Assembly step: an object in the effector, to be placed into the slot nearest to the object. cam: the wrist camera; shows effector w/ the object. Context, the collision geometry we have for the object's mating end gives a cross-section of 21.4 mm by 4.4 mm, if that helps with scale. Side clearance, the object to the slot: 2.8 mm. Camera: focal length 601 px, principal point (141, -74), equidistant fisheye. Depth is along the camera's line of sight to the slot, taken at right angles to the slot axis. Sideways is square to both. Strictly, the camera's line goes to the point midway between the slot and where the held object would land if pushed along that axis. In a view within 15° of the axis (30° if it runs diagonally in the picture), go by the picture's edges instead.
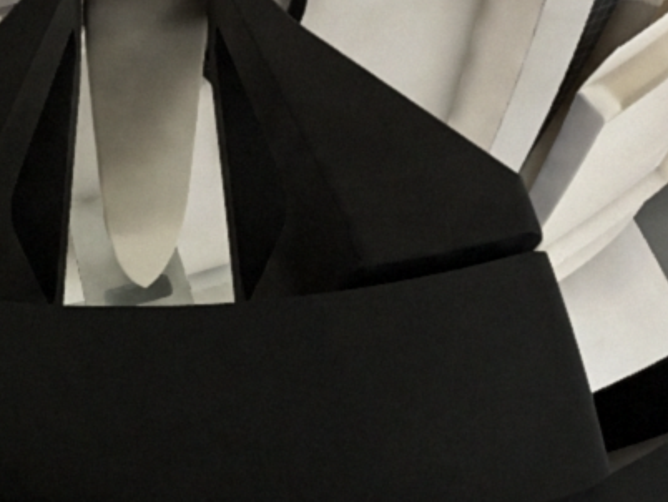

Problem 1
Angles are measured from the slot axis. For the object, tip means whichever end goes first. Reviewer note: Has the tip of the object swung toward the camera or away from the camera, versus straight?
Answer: The tip has swung 5° away from the camera.
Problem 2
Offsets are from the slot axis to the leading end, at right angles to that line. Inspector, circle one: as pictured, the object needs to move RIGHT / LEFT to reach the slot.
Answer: Left
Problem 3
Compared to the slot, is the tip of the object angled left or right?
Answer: Left.
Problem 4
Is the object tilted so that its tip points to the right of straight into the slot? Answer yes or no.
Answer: no
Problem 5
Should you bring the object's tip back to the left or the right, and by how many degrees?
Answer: The right, 9°
